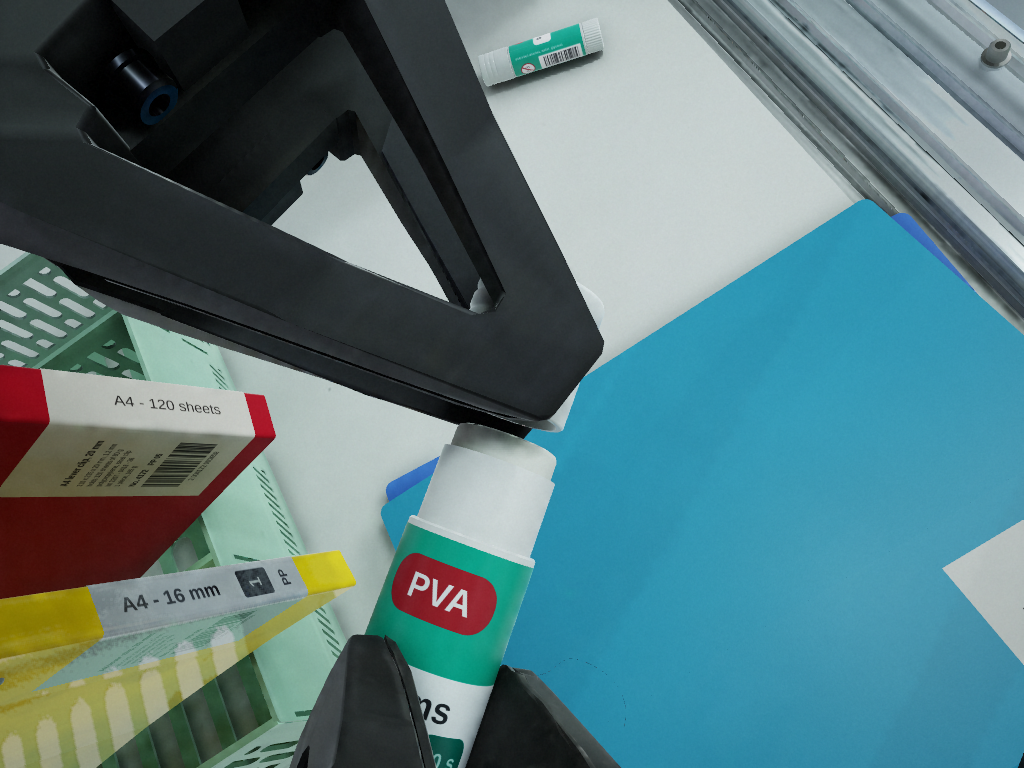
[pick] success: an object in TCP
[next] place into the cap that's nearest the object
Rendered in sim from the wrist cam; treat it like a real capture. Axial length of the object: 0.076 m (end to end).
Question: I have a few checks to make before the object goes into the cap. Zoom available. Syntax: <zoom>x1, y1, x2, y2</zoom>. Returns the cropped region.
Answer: <zoom>300, 298, 770, 768</zoom>
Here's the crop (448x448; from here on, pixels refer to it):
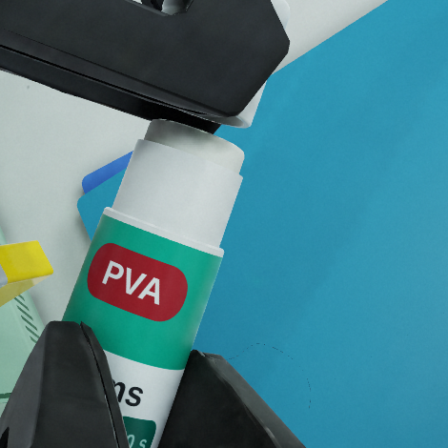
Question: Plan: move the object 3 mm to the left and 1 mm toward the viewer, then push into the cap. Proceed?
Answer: Yes. It's already straight, so go ahead.
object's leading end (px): [198, 135]
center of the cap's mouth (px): [190, 105]
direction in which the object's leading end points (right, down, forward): [0.34, -0.92, 0.19]
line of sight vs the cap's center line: 81 deg
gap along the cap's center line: 4 mm
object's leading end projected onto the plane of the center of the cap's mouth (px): [207, 112]
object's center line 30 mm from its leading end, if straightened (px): [129, 323]
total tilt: 0 deg
